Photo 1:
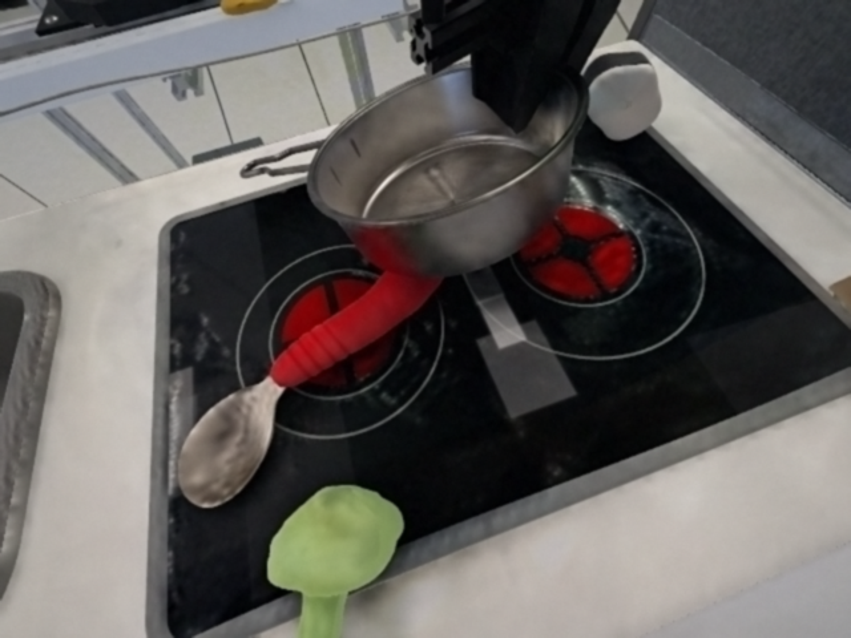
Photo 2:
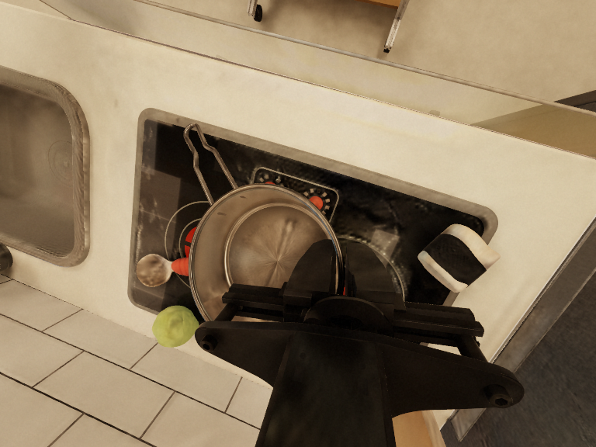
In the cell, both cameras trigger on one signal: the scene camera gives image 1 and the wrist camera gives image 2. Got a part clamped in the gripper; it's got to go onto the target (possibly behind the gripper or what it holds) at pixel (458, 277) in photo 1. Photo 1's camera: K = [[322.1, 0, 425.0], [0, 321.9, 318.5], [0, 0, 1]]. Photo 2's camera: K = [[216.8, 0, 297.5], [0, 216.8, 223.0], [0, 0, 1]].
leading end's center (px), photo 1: [453, 201]
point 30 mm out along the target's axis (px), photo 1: [460, 233]
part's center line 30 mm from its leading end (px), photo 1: [433, 130]
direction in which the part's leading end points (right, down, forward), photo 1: [0.30, 0.54, 0.79]
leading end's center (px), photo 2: [277, 261]
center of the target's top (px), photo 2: [273, 269]
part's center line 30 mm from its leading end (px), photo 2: [259, 268]
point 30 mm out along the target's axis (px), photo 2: [260, 287]
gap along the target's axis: 24.3 mm
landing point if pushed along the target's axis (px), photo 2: [285, 249]
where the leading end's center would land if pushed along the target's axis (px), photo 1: [452, 238]

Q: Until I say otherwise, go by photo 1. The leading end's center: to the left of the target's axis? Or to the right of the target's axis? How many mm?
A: left, 3.0 mm

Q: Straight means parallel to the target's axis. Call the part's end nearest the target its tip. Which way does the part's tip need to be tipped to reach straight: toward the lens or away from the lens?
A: Away from the lens, by 8°.

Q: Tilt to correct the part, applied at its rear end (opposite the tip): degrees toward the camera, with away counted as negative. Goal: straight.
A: 8°

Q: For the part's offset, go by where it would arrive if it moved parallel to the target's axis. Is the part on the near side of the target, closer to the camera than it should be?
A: No

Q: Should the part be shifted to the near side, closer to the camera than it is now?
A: Yes

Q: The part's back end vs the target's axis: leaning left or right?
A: left

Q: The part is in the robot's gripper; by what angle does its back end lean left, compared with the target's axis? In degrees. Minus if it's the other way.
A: +14

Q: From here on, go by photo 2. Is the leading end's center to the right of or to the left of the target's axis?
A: right

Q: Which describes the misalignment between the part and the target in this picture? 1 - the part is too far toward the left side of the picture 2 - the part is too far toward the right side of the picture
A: 2
